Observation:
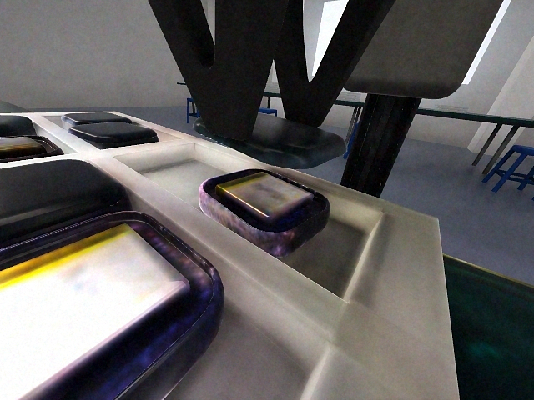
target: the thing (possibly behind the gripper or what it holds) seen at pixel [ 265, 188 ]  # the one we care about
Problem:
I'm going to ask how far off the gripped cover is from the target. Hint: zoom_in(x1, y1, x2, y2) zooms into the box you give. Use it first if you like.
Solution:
zoom_in(160, 50, 370, 260)
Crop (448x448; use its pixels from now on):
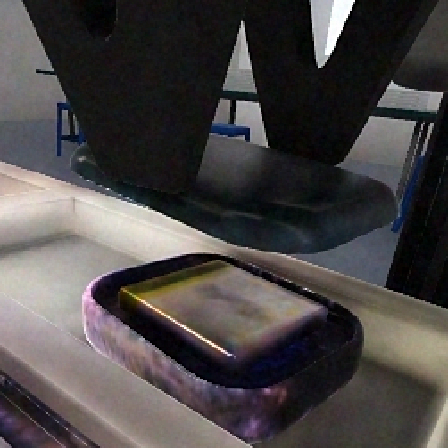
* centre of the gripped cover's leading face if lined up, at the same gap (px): (234, 186)

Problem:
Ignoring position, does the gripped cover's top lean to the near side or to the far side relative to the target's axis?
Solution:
near side

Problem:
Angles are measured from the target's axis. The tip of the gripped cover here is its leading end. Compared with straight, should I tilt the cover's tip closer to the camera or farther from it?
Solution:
Closer to the camera.
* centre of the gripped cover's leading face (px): (234, 186)
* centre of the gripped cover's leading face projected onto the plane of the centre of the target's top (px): (225, 295)
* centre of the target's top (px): (224, 295)
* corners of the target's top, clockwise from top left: (114, 285), (218, 255), (332, 304), (233, 358)
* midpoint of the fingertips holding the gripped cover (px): (241, 172)
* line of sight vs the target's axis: 64°
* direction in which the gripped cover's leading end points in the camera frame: [-0.13, 0.84, 0.53]
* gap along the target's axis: 19 mm

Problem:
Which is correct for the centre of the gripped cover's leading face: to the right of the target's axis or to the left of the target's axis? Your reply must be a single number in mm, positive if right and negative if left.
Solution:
0

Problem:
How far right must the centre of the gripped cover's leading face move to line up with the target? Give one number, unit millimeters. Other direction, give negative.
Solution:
0

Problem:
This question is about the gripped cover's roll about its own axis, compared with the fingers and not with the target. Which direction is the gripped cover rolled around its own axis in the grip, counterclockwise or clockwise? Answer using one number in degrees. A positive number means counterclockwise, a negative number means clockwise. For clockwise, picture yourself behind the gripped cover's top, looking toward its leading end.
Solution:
-1

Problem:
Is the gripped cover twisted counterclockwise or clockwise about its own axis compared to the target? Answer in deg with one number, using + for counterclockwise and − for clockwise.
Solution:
3
